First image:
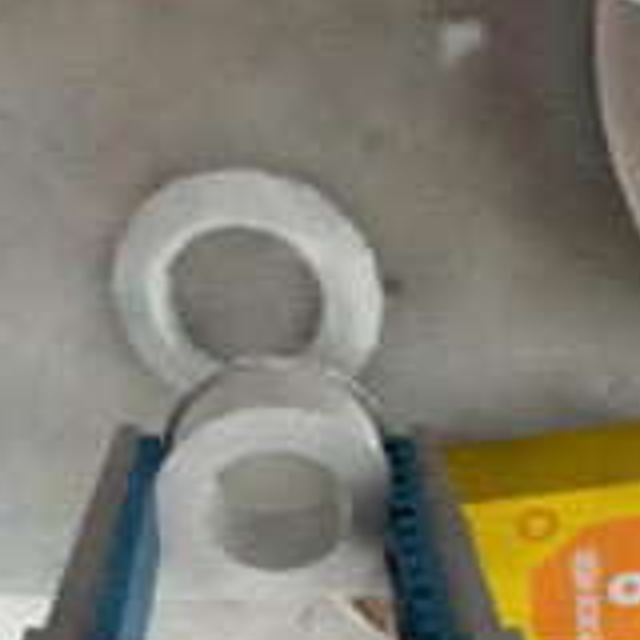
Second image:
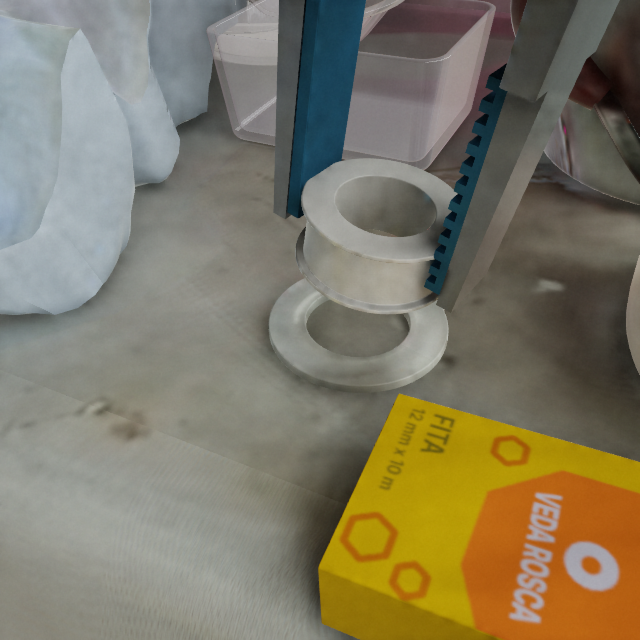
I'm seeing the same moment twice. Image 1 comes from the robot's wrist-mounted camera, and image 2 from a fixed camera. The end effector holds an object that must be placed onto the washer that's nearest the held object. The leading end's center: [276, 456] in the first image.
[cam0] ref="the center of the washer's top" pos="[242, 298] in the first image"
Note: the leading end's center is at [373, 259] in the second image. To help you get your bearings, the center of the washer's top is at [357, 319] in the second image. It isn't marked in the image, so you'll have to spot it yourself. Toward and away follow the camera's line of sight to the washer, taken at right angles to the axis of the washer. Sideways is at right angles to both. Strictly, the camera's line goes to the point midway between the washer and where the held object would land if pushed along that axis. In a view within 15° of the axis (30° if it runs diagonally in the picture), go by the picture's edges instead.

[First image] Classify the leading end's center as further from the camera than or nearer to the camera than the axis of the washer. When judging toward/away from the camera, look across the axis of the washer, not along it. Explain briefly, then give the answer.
The first image: leading end at [276, 456], washer at [242, 298]
The second image: leading end at [373, 259], washer at [357, 319]
Let g be the gap along the axis, d the offset away from the first image's camera, and s the offset to the right in the first image
s ≈ 15.8 mm
In the first image it looks 20.1 mm out along the axis: 0.46 g + 0.88 d - 0.09 s = 20.1
In the second image it looks 14.1 mm out along the axis: 0.76 g - 0.38 d - 0.53 s = 14.1
Solving: g = 33.1 mm, d = 7.1 mm
=> further

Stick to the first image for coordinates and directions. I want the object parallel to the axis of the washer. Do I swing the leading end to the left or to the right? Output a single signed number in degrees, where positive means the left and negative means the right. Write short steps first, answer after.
Leading end at [276, 456]
10 mm back along its center line: [275, 492]
If it were straight, that would be at [264, 493]
The difference has a component of 10.1 px to the right
At about 6.61 px/mm, that's 10.1 / 6.61 = 1.5 mm
Its tail end leans asin(1.5 / 10) = 9° that way, so its leading end points to the left
=> -9

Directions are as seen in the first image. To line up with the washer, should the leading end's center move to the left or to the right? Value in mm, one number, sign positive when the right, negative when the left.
-15.8

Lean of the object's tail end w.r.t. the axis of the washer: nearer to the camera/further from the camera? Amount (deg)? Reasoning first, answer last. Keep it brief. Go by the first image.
Leading end at [276, 456]
10 mm back along its center line: [275, 492]
If it were straight, that would be at [264, 493]
The difference has a component of 3.9 px nearer to the camera
At about 5.2 px/mm, that's 3.9 / 5.2 = 0.8 mm
Its tail end leans asin(0.8 / 10) = 5° that way, so its leading end points further from the camera
=> nearer, 5°

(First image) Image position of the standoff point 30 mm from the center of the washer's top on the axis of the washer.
[202, 375]

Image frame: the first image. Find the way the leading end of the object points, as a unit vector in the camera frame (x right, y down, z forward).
[-0.03, -0.38, 0.92]

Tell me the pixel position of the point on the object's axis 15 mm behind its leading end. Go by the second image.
[385, 206]

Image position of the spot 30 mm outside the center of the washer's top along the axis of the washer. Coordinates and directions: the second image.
[358, 230]

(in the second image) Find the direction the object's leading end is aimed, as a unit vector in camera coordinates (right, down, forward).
[-0.11, 0.70, 0.71]

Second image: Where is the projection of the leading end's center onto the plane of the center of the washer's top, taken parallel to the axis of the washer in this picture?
[371, 361]

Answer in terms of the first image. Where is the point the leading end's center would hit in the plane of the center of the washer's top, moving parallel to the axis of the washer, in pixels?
[306, 360]

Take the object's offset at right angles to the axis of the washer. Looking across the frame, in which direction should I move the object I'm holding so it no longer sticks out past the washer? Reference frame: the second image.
To the left.

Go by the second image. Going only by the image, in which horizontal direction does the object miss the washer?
Rightward
